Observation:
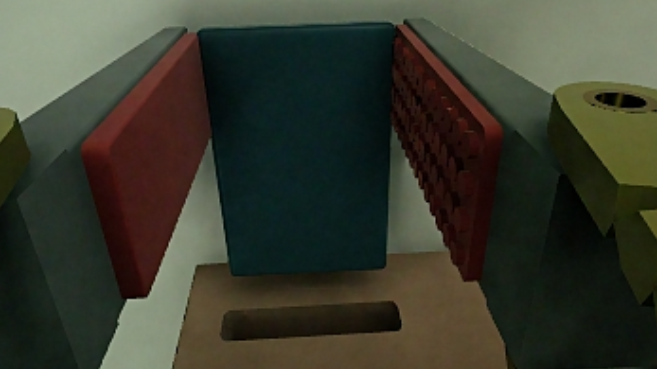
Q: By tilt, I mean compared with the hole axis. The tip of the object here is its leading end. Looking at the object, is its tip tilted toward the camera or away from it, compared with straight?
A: toward
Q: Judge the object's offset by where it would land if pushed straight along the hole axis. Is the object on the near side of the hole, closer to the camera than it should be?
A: No
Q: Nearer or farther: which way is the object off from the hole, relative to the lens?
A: Farther
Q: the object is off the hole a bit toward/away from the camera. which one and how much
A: away, 10.2 mm
